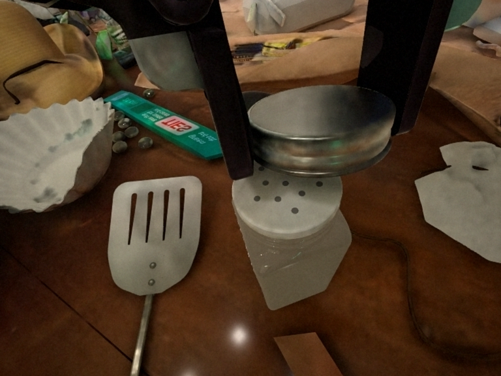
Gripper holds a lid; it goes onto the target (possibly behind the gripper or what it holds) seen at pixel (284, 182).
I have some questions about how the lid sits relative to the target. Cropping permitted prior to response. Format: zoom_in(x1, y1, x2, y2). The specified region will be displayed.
zoom_in(160, 40, 430, 310)
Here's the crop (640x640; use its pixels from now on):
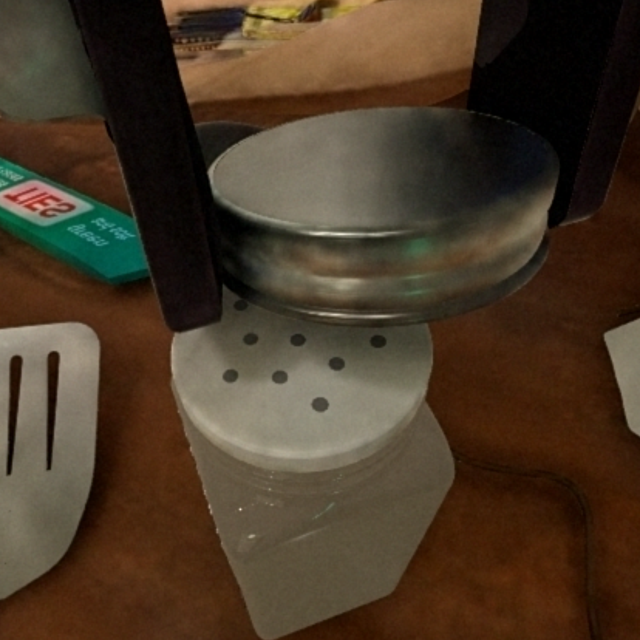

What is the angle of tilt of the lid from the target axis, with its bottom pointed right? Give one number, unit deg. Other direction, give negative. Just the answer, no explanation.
2.5

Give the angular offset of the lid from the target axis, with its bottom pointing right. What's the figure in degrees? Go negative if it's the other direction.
2.5

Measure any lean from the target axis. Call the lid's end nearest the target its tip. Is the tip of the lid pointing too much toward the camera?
Yes

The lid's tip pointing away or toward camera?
toward

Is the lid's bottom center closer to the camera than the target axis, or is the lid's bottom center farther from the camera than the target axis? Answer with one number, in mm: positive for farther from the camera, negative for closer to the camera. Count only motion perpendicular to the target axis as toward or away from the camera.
10

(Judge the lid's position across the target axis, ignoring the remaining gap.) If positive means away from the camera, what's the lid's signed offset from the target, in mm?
+10 mm
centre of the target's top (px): (296, 337)
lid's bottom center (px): (365, 234)
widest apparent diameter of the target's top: 264 px
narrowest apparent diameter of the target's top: 205 px
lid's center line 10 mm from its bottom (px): (367, 164)
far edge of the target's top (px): (303, 247)
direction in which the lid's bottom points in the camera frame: [0.15, 0.78, 0.61]
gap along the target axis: 11 mm
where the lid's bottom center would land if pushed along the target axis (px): (359, 290)
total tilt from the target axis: 14.5°
